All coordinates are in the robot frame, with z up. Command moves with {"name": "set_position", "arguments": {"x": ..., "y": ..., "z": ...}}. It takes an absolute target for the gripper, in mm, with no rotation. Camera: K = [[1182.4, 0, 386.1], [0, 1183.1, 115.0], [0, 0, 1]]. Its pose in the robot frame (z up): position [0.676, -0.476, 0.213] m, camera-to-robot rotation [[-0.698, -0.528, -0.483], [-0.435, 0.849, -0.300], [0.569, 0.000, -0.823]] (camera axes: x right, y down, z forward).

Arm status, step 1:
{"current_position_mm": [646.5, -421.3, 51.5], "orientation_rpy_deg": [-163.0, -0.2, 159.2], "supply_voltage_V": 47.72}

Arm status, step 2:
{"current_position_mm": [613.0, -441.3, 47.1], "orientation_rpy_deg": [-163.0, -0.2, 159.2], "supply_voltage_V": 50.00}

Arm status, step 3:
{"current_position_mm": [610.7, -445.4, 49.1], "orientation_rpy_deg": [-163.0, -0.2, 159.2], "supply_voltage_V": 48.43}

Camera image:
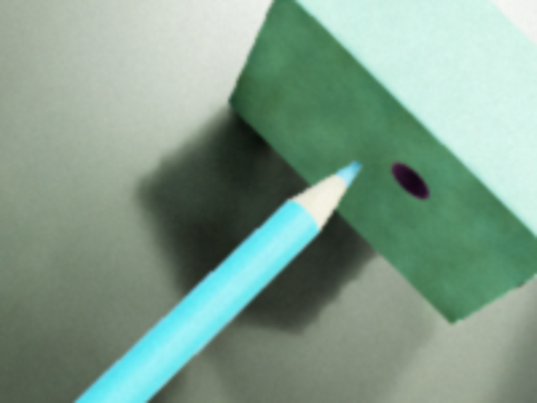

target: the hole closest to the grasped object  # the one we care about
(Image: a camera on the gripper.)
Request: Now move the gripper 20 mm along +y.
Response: {"name": "set_position", "arguments": {"x": 610.7, "y": -425.4, "z": 49.1}}
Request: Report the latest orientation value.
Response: [-163.0, -0.2, 159.2]
